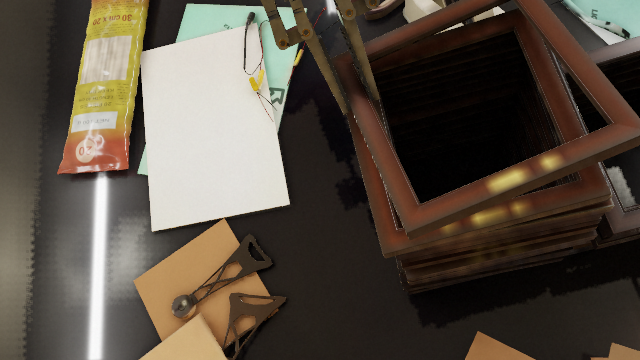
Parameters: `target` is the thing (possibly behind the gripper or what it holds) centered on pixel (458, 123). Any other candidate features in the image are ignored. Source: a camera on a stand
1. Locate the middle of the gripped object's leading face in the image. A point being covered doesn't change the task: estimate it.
[470, 101]

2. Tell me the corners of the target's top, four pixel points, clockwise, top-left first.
[333, 65], [527, 4], [612, 194], [382, 254]

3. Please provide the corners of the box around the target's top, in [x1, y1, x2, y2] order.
[333, 4, 612, 254]

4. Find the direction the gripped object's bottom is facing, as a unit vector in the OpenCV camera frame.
[0.28, 0.47, 0.84]

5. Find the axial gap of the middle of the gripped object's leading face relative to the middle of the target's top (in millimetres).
23.2 mm

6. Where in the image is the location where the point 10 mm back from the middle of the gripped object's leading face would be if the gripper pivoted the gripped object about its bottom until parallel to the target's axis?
[470, 95]

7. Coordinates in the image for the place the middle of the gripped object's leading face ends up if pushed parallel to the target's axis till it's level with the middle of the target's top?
[469, 114]

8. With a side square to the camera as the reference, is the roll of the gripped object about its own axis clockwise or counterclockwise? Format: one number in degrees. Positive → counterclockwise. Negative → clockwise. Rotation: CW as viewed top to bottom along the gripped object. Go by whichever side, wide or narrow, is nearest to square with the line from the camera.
21

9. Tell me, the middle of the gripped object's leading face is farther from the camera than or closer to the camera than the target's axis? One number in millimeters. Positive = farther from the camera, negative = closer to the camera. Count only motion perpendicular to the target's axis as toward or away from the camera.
7.8

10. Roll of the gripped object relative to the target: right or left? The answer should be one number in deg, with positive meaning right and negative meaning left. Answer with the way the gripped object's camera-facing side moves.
8

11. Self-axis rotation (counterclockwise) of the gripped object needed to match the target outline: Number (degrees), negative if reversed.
-8

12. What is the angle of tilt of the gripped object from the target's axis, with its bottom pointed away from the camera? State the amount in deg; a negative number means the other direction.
-8

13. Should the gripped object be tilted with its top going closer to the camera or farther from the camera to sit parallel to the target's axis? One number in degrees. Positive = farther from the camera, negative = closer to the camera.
-8

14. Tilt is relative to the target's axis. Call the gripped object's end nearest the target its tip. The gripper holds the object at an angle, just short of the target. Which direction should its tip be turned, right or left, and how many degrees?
Left, 4 degrees

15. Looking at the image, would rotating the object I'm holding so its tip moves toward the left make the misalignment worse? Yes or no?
No
